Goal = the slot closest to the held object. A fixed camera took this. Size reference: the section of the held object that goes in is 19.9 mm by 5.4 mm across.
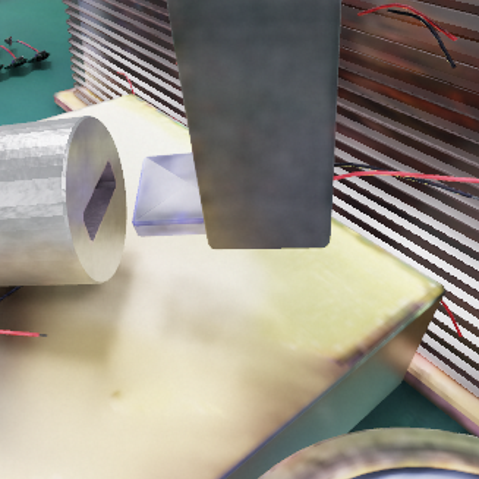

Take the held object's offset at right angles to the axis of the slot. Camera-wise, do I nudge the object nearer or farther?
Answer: nearer
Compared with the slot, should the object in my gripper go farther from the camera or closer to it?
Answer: It should go closer to the camera.
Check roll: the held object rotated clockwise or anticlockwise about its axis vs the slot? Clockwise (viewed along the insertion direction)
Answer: anticlockwise
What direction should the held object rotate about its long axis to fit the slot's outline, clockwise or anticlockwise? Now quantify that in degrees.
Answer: clockwise, 16°
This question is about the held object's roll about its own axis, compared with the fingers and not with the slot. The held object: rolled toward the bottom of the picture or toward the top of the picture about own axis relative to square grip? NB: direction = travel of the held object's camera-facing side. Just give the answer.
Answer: down
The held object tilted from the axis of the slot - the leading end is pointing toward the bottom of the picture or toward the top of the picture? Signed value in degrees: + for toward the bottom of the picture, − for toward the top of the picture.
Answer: 0
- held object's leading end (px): (139, 195)
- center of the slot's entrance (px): (101, 198)
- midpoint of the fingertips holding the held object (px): (266, 181)
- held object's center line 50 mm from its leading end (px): (384, 179)
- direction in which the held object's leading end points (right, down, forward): [-0.96, 0.06, 0.26]
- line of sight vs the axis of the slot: 69°
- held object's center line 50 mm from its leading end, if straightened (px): (383, 177)
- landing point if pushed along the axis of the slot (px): (105, 197)
